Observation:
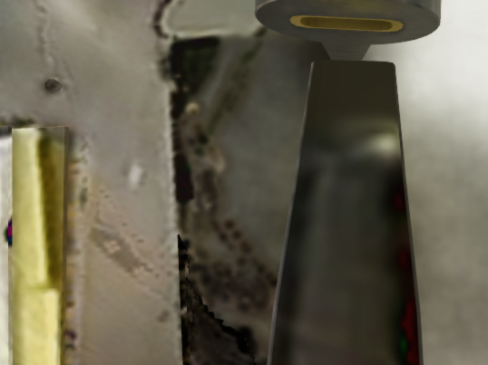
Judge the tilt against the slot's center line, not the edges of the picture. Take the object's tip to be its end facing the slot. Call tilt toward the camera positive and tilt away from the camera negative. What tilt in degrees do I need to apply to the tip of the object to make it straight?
+9°
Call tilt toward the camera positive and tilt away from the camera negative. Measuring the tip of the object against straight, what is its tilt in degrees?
-9°
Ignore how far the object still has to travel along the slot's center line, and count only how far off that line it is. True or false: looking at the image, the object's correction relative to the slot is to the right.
False
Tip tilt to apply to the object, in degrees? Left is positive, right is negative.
-2°
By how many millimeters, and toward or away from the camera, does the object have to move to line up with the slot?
2.8 mm away from the camera.
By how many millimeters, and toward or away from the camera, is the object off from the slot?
2.8 mm toward the camera.
